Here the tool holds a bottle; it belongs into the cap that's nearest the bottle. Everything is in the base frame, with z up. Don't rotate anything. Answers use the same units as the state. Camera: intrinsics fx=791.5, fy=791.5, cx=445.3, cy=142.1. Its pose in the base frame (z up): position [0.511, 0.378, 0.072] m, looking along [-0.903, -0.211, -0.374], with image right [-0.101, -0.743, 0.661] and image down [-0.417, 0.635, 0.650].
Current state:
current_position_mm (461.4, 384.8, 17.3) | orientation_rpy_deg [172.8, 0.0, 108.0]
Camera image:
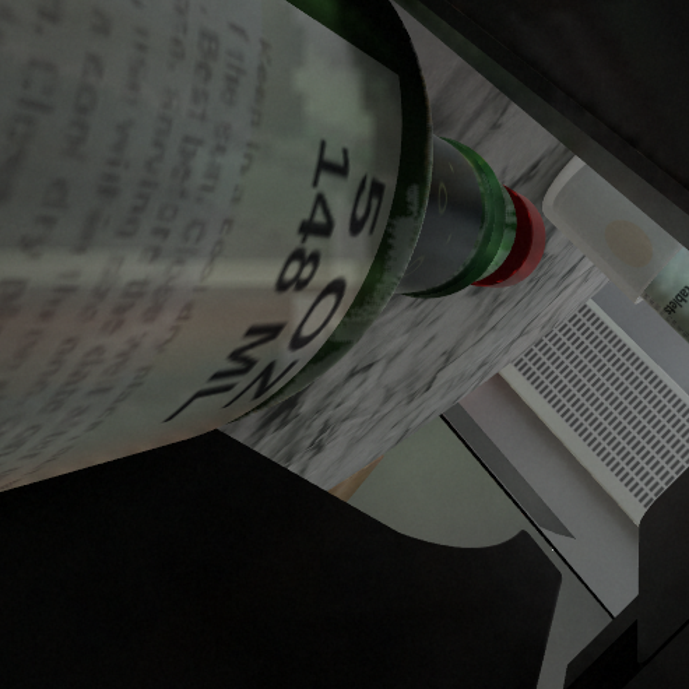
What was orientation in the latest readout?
[172.8, 0.0, 108.0]
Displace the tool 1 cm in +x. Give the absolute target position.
(471.4, 384.8, 17.3)
